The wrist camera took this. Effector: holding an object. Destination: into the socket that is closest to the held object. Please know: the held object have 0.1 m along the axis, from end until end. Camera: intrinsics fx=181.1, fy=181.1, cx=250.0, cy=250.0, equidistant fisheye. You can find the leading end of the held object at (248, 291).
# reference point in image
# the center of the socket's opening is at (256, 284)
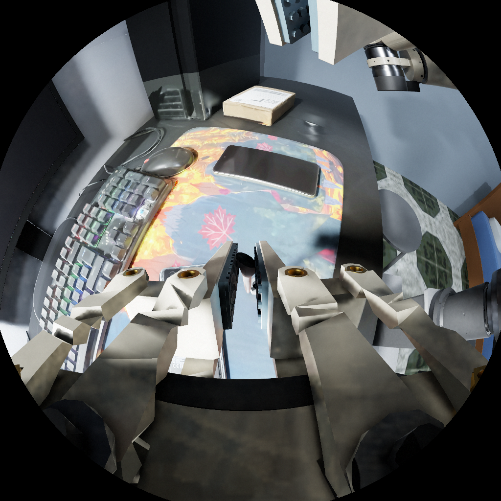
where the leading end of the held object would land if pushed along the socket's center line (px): (248, 291)
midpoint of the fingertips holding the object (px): (246, 258)
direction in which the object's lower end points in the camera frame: [0.00, 0.37, 0.93]
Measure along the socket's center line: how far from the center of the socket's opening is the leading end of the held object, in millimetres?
Can't tell exactly when looking along the axis: roughly 0 to 17 mm. A side view would settle it.
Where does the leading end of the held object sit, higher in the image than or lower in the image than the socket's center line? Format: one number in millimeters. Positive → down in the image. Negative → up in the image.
7
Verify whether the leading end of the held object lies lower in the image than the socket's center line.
yes
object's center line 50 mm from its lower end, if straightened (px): (247, 281)
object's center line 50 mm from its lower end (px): (247, 281)
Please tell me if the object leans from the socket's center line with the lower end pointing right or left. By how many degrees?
0 degrees
